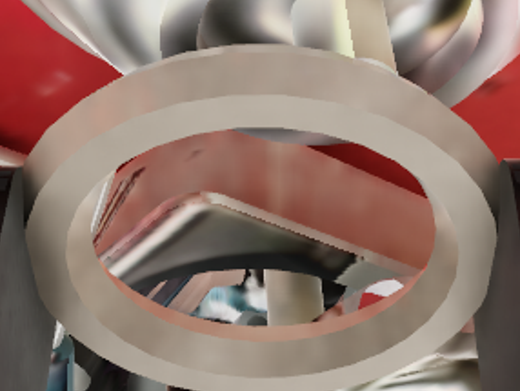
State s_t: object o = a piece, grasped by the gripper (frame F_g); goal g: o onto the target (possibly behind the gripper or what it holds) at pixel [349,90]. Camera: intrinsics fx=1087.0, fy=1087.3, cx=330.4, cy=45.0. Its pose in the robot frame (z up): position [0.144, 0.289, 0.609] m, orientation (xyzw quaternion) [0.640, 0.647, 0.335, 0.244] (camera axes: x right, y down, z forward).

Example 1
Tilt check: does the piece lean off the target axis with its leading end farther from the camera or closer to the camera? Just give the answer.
Farther
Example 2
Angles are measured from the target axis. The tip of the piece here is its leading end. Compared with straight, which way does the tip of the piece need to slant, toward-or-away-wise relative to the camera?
Toward the camera
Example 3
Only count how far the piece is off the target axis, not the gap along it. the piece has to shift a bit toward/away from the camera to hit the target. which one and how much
toward, 11.1 mm
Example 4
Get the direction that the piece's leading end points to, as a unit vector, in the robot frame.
[0.14, 0.10, -0.98]
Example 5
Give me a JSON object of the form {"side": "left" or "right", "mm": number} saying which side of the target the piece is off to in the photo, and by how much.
{"side": "left", "mm": 8.1}
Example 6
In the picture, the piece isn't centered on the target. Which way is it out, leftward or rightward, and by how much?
Leftward, 8.1 mm
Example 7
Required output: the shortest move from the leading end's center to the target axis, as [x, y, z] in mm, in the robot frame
[-11.9, 6.8, 0.0]
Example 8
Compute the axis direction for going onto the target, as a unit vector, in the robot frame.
[0.00, 0.00, -1.00]
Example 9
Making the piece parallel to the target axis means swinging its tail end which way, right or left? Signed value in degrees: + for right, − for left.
4.5
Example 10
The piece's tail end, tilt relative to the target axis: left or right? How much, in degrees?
Left, 4.5°
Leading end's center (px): [265, 215]
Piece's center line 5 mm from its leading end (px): [264, 261]
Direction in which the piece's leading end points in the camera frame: [-0.02, -0.64, 0.77]
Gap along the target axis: 3.5 mm
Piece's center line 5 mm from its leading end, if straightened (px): [269, 266]
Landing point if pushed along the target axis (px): [262, 180]
